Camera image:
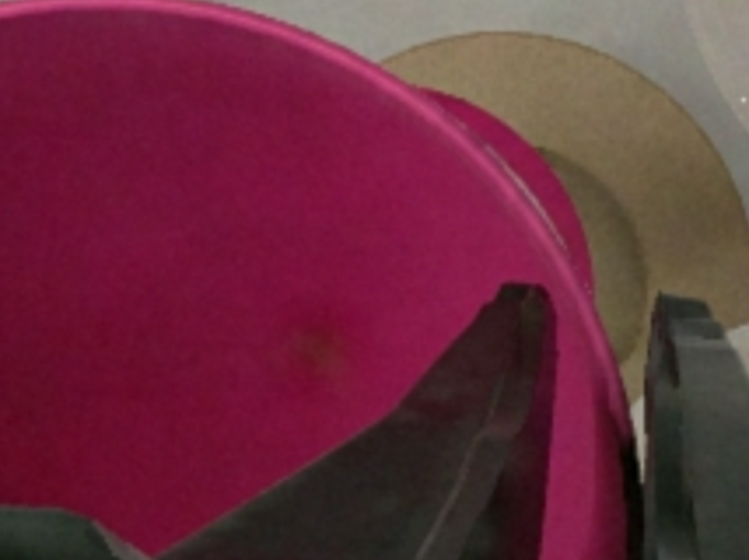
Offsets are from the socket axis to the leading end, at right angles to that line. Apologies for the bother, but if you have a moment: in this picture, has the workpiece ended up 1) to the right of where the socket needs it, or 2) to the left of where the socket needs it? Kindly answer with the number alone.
2
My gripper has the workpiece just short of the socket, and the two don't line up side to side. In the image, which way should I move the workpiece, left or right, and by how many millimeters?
Right, 10.6 mm
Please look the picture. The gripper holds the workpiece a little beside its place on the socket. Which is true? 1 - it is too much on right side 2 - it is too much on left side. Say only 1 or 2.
2
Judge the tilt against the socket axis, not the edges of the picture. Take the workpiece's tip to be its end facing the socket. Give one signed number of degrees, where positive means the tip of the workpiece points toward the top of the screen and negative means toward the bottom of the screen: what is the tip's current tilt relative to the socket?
2
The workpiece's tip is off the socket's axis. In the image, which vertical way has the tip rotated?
Up
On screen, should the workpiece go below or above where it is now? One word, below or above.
below
